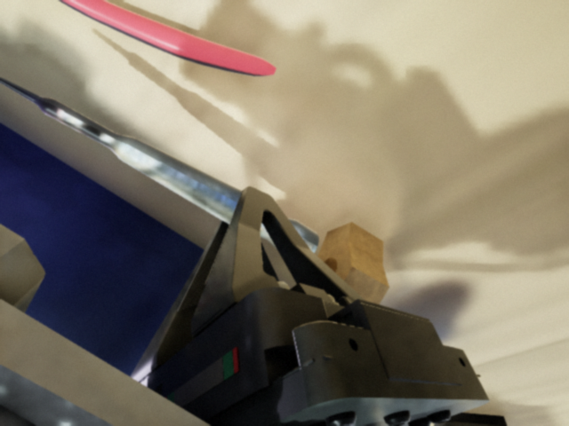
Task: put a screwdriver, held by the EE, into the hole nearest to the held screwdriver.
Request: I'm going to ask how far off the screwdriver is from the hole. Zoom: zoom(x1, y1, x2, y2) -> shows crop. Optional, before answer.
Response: zoom(220, 90, 440, 310)
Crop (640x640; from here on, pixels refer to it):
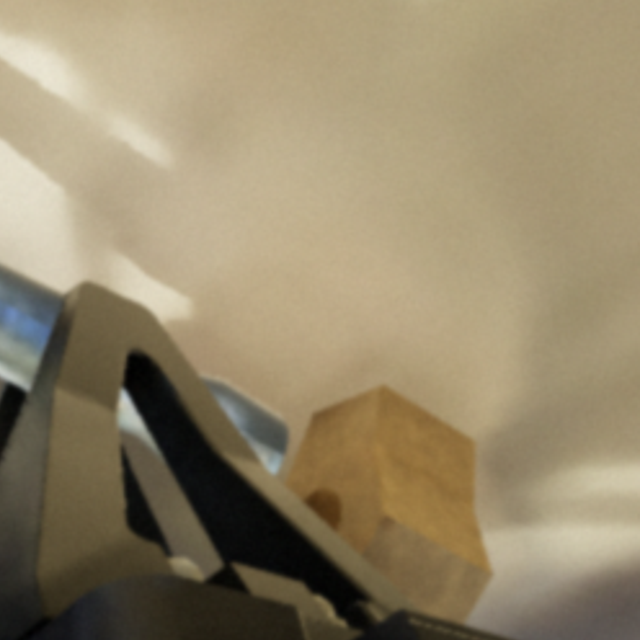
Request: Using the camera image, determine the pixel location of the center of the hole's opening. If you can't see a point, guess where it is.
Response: [308, 533]
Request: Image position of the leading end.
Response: [256, 457]
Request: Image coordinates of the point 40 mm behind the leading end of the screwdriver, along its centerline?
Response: [66, 353]
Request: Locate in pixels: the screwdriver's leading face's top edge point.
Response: [279, 414]
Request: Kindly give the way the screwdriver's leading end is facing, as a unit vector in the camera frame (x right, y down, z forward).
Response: [0.79, 0.46, 0.41]
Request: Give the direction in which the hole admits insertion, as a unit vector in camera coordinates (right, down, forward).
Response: [0.82, 0.48, 0.31]
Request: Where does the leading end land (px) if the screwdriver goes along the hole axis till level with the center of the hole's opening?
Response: [350, 509]
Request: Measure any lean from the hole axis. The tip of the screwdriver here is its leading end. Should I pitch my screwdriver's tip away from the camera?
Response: No.
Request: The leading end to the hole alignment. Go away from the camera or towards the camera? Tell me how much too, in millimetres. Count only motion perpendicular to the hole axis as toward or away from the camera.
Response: away, 9.7 mm
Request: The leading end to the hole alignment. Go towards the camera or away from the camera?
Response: away
